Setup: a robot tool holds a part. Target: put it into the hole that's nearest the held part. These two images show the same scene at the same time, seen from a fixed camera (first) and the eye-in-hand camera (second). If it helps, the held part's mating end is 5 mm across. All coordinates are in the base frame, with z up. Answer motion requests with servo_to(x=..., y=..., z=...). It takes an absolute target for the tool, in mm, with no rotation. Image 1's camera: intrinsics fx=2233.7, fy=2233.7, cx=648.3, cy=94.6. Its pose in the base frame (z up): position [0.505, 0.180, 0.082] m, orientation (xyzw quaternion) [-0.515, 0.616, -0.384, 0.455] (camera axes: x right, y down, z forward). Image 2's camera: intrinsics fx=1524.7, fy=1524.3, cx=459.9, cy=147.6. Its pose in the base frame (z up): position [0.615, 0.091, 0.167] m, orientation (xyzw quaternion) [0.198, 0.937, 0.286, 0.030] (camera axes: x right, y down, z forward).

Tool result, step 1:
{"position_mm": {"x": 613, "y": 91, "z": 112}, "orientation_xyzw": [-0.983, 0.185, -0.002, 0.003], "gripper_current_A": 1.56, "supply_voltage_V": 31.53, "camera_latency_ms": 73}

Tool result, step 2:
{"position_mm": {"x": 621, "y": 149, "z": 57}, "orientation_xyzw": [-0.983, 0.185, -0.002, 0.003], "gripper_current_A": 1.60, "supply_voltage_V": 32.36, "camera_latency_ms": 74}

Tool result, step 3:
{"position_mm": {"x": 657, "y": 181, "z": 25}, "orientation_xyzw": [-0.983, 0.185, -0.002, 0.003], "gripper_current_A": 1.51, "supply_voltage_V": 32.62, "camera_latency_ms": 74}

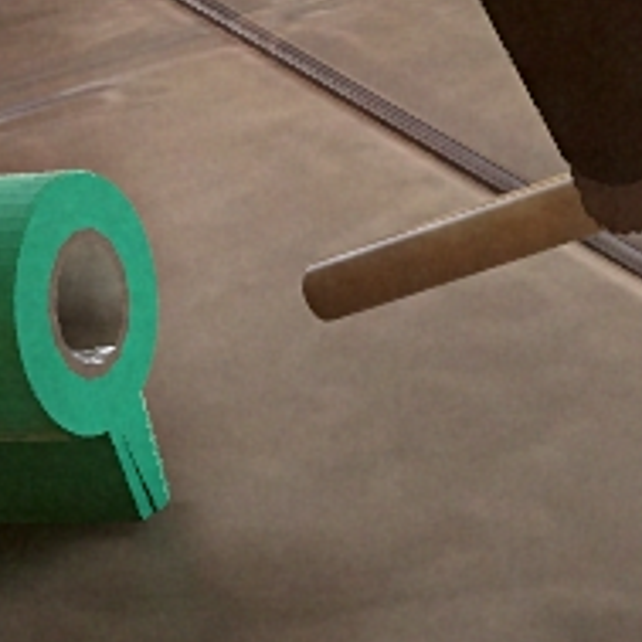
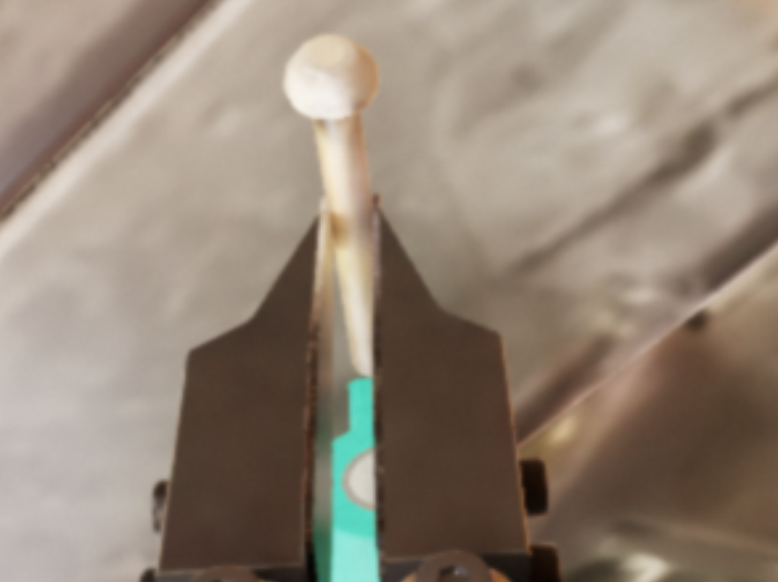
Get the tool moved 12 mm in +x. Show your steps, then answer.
Now at {"x": 657, "y": 181, "z": 25}
Move by {"x": 12, "y": 0, "z": 0}
x: 657 + 12 = 669
y: 181 + 0 = 181
z: 25 + 0 = 25
Final answer: servo_to(x=669, y=181, z=25)
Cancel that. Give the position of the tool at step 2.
{"x": 621, "y": 149, "z": 57}
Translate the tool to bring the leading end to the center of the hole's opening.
servo_to(x=664, y=200, z=25)
